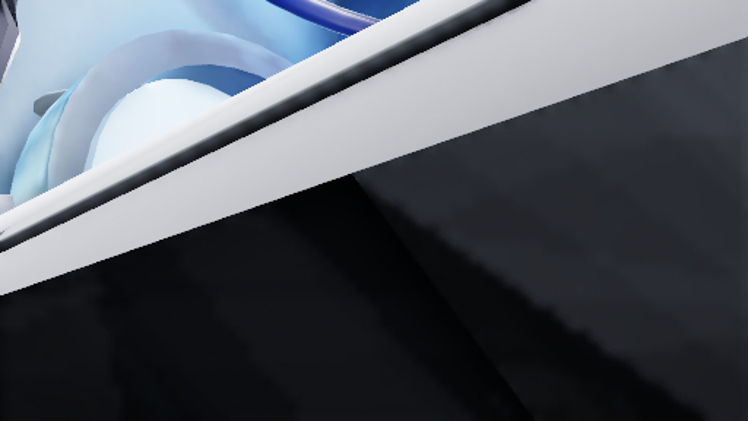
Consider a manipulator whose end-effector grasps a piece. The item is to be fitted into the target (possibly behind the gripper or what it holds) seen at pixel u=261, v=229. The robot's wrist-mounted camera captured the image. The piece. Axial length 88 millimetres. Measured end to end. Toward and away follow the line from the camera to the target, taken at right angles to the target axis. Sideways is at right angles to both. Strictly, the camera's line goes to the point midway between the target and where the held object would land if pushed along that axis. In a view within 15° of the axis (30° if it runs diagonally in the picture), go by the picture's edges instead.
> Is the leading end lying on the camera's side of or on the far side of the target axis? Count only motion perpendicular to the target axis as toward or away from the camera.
camera's side

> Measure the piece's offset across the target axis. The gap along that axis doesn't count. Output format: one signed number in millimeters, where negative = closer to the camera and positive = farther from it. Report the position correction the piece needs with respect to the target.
21

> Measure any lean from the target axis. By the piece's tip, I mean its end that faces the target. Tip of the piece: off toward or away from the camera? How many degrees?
Toward, 14°

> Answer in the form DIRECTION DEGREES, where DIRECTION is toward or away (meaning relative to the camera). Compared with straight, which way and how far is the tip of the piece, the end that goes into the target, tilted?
toward 14

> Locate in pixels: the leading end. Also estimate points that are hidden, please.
(234, 260)

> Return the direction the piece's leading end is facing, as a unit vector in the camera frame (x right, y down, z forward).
[-0.83, 0.34, 0.44]

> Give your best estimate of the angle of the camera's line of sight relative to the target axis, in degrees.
42

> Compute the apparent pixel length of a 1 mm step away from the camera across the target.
4.3

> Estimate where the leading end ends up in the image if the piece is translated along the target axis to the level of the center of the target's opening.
(179, 289)
